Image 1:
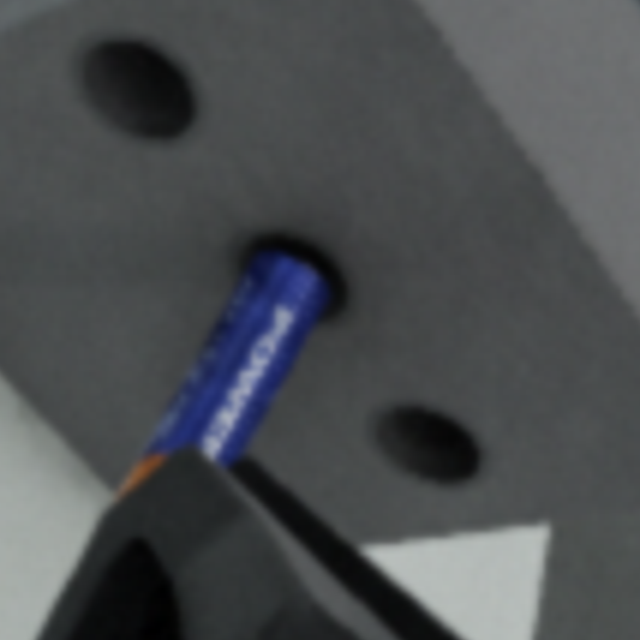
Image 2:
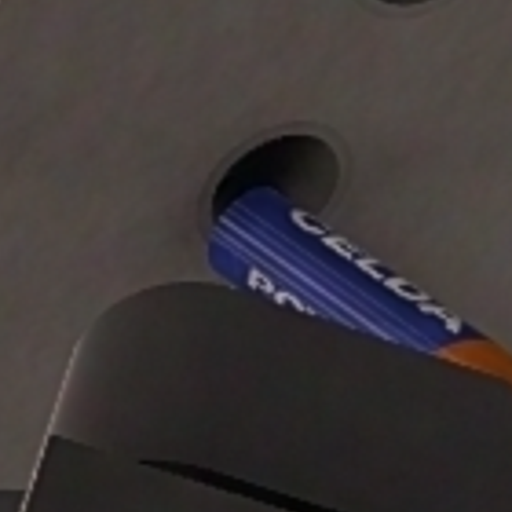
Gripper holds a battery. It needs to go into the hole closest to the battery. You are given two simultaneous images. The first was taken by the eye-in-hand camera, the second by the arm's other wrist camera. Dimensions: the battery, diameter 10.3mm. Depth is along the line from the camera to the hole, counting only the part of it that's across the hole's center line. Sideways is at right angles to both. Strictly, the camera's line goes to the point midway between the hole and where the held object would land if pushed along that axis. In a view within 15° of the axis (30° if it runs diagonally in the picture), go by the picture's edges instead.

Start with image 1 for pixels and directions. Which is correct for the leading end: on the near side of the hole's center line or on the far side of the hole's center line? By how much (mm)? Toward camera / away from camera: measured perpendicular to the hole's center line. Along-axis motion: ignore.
6 mm to the near side
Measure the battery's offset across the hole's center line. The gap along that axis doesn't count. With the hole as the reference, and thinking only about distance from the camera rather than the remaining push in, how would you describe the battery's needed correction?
Further from the camera
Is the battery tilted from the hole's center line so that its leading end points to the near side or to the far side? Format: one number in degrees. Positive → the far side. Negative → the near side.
-19
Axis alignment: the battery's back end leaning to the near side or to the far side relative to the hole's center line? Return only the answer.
far side
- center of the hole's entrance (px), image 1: x=292, y=279
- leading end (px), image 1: x=295, y=270
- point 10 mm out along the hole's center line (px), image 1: x=260, y=335
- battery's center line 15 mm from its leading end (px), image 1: x=236, y=376
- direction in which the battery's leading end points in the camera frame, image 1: [0.47, -0.83, 0.31]
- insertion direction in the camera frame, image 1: [0.40, -0.69, 0.60]
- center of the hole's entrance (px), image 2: x=275, y=191
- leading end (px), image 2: x=239, y=227
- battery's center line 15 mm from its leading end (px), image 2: x=345, y=302
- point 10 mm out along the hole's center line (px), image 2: x=318, y=252
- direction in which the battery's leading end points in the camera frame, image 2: [-0.69, -0.52, 0.51]
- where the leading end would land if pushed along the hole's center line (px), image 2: x=227, y=208
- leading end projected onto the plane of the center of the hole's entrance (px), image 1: x=304, y=253
